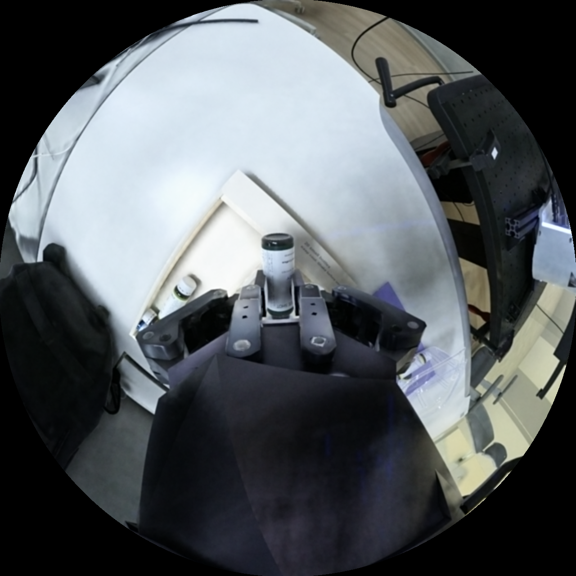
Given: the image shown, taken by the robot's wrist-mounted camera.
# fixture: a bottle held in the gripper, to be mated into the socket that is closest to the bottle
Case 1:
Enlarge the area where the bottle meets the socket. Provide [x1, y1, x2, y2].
[190, 200, 350, 360]
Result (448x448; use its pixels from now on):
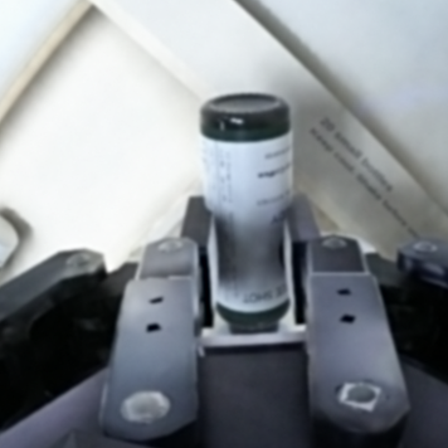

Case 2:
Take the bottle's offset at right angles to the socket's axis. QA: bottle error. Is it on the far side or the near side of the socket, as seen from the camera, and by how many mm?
Near side, 1.5 mm

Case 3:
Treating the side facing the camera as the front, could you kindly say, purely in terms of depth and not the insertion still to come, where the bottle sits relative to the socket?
In front of it

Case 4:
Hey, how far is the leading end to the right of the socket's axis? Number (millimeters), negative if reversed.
0.3

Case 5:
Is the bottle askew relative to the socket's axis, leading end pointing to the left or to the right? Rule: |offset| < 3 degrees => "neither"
neither

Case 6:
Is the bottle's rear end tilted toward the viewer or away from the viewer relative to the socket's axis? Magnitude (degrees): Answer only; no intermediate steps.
Toward, 7 degrees

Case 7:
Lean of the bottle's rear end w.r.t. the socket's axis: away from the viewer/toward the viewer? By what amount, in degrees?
Toward, 7 degrees
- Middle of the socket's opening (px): (253, 335)
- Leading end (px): (253, 325)
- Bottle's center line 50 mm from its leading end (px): (247, 175)
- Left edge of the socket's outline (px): (215, 336)
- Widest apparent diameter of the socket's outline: 76 px
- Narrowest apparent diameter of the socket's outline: 39 px
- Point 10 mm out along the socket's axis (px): (252, 307)
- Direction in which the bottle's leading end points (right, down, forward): [0.02, 0.87, 0.49]
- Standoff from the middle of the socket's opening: 4.6 mm
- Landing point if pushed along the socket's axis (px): (254, 338)
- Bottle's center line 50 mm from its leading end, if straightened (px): (248, 167)
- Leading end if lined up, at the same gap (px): (252, 322)
